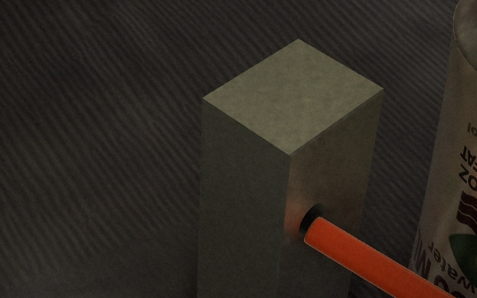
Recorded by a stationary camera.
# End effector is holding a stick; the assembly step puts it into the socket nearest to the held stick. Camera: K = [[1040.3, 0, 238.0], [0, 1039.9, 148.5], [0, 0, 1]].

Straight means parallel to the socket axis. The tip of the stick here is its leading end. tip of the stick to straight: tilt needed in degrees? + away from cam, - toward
+8°
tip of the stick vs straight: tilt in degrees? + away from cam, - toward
-8°
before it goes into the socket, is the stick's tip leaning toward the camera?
yes
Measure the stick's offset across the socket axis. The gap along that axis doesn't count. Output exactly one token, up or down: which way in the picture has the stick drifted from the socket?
down
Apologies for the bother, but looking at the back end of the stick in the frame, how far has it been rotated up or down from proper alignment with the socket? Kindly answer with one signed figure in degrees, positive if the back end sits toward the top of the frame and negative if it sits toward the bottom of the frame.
+4°
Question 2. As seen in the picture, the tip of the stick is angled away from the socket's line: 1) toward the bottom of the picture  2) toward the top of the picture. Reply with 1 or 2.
1
